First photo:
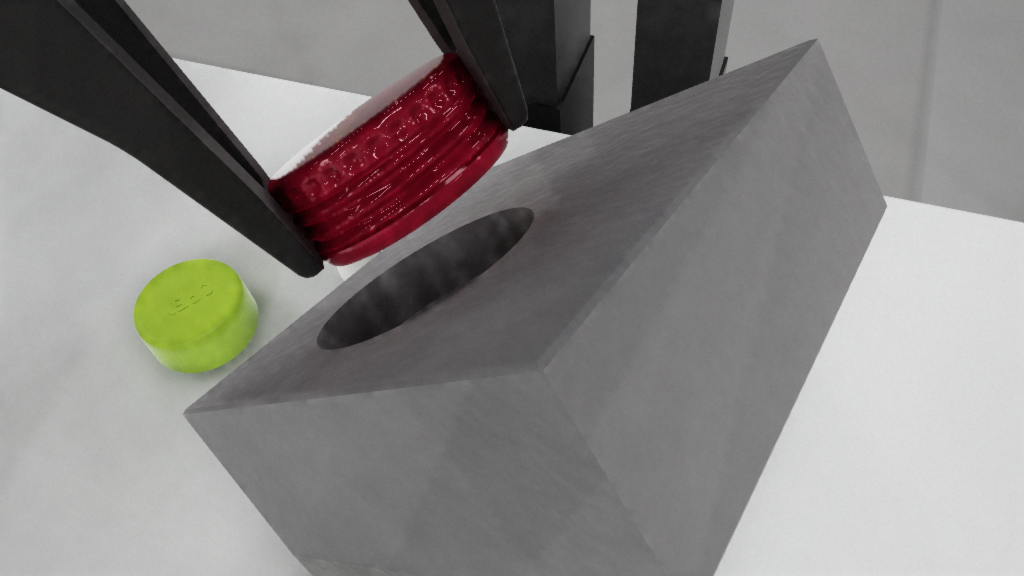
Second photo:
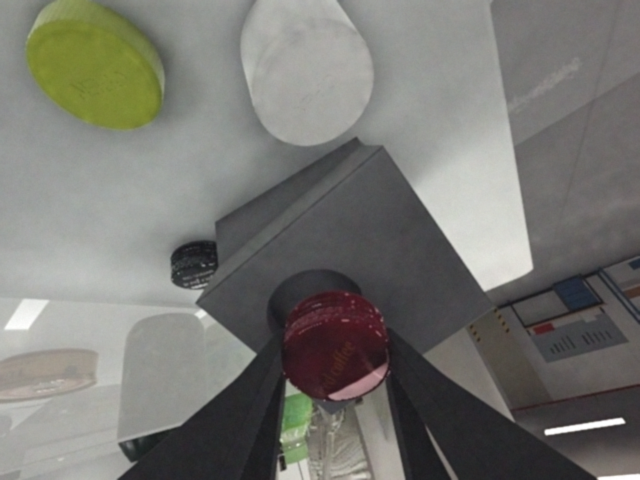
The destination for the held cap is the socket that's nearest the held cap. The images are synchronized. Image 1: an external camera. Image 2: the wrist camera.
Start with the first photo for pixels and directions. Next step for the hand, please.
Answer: Tilt the held cap's tail end 5° right and 3° to the far side, pivoting on its leading end. Move the held cap 6.0 mm left. Then guide it straight in.
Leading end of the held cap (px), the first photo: (419, 199)
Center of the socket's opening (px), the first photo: (424, 274)
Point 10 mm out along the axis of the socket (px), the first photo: (393, 225)
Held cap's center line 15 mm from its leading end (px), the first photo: (365, 126)
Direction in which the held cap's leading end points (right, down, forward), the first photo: [0.54, 0.76, 0.35]
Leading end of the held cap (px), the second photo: (334, 329)
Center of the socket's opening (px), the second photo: (317, 314)
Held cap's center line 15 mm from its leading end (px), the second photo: (336, 360)
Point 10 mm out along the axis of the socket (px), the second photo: (318, 329)
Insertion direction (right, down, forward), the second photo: [-0.07, -0.33, 0.94]
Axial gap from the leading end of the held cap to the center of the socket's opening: 11.4 mm
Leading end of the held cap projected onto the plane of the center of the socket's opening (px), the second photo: (331, 312)
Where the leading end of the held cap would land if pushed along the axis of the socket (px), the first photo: (453, 255)
